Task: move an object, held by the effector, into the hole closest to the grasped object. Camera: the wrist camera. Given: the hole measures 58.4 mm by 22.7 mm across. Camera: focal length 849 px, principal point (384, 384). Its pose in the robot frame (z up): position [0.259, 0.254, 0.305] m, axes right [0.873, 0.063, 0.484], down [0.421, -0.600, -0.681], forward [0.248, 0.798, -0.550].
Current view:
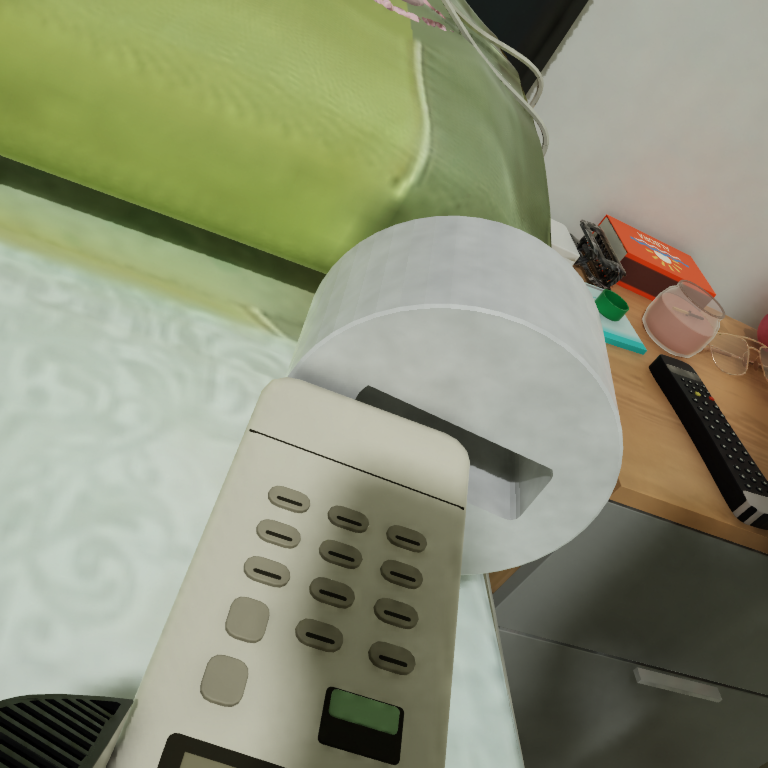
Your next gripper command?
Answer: Roll the object 6.1 deg clockwise, as seen from its tail end. Move the object 22.8 mm right and 6.8 mm to the far side. Then push it straight in.
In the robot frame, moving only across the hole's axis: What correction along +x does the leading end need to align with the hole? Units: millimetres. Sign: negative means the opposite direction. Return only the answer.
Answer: 23.6
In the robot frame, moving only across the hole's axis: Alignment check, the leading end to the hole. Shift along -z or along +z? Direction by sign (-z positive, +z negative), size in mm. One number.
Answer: -2.9
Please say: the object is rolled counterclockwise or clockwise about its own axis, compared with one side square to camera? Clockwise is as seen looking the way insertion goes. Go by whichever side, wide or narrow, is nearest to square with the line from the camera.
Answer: Clockwise
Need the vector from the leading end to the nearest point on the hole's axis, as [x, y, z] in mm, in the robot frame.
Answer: [23.6, -1.2, 2.9]
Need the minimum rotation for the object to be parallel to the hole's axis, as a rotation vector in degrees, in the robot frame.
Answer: [-1, 0, 1]
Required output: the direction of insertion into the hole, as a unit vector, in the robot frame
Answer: [0.05, 1.00, 0.00]
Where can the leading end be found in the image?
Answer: (361, 429)
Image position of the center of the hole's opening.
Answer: (443, 456)
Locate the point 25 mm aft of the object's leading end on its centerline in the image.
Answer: (346, 493)
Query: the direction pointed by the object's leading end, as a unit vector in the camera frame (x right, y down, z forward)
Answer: [0.13, -0.58, 0.80]
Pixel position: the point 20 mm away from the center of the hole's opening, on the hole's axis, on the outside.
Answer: (439, 507)
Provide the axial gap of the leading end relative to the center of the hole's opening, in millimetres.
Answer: 1.7
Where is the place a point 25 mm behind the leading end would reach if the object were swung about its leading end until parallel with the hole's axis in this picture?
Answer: (348, 493)
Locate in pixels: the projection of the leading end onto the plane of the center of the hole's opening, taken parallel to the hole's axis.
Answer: (362, 425)
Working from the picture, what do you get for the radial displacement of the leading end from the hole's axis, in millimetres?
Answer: 23.8
